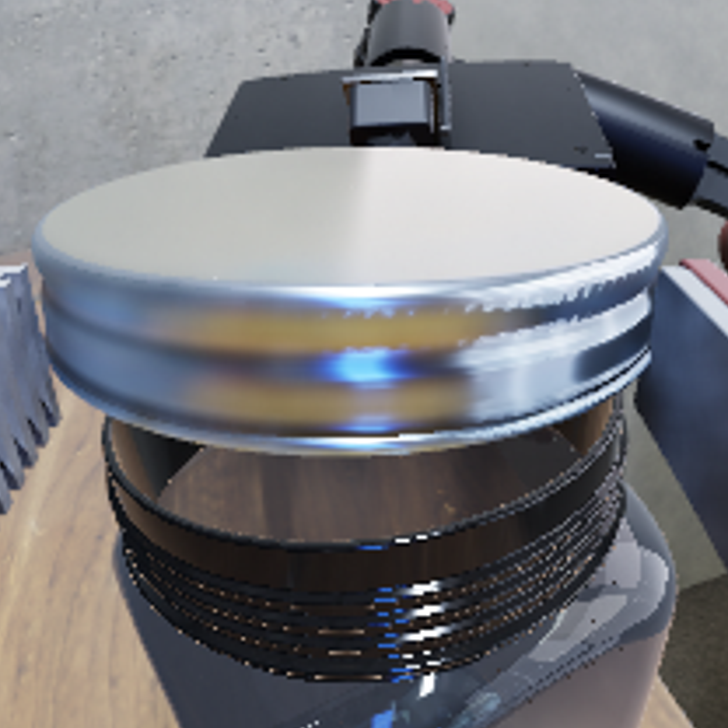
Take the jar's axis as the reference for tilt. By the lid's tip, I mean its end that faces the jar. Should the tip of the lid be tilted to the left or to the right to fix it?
The tip should be tilted to the right.
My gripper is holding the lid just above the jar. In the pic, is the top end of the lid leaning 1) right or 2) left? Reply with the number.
1
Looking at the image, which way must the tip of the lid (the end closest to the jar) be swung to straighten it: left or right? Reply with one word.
right
